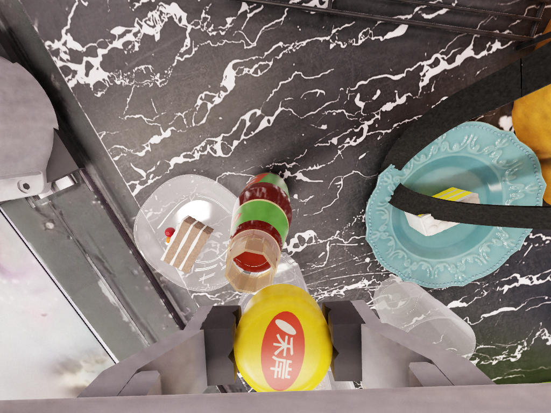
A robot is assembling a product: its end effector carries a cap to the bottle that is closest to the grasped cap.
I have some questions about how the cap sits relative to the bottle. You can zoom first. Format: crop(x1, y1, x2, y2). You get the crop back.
crop(160, 190, 380, 410)
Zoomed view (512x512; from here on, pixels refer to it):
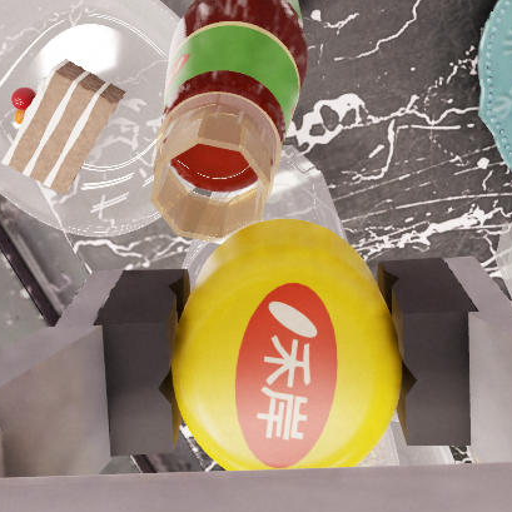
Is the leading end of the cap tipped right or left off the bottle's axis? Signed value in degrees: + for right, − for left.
+3
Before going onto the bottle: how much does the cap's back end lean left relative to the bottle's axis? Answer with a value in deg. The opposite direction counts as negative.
+3
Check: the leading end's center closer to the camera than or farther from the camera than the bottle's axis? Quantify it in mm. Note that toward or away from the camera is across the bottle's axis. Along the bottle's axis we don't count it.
Farther, 4 mm
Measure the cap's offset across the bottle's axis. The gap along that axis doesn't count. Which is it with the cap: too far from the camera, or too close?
Too far from the camera, 4 mm.
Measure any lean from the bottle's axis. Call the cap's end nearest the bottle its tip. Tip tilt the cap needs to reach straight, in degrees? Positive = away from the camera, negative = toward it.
-20°
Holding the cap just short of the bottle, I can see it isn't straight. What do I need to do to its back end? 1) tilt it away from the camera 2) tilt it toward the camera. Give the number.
1
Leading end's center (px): x=285, y=316
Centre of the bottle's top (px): x=209, y=192
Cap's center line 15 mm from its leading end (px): x=286, y=365
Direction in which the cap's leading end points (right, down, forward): [0.02, 0.08, 1.00]
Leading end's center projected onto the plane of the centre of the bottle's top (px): x=283, y=214
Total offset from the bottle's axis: 16 mm
